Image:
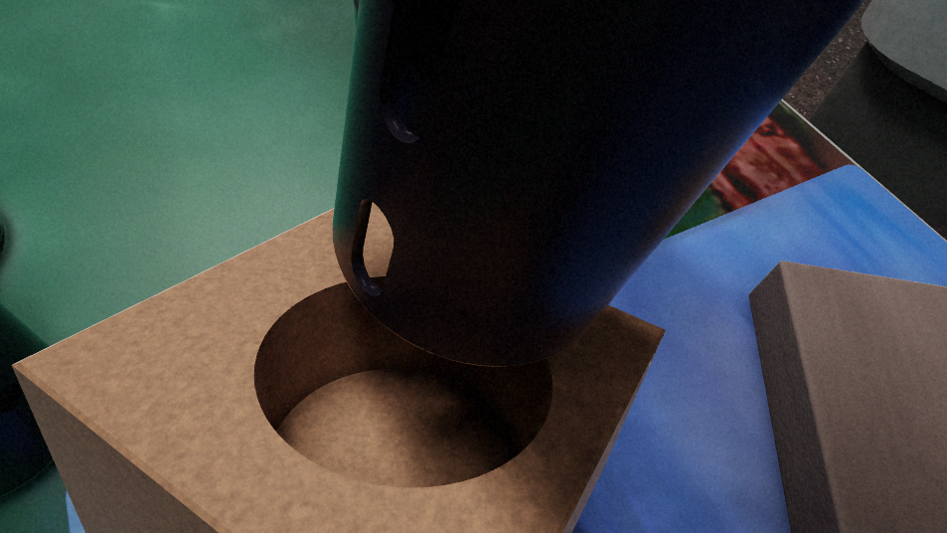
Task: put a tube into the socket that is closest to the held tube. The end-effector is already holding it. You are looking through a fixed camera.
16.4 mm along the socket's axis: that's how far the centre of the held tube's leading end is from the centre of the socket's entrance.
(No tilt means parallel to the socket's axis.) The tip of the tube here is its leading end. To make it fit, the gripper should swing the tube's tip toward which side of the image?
Right
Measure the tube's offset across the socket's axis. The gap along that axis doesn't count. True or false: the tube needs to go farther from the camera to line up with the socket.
False
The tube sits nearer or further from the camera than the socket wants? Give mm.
Further, 16.1 mm.
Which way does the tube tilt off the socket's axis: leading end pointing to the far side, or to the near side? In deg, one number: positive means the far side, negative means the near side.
17
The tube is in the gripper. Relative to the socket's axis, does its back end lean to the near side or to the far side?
Near side
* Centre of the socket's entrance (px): (408,360)
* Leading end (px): (473,244)
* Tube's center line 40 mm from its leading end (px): (556,53)
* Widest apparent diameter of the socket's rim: 298 px
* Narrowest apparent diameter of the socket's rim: 210 px
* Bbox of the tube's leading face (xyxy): [332, 148, 601, 368]
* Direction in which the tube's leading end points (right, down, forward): [-0.25, 0.57, 0.78]
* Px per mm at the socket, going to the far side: 3.8
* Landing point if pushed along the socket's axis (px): (461,312)
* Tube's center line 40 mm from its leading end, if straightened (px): (514,12)
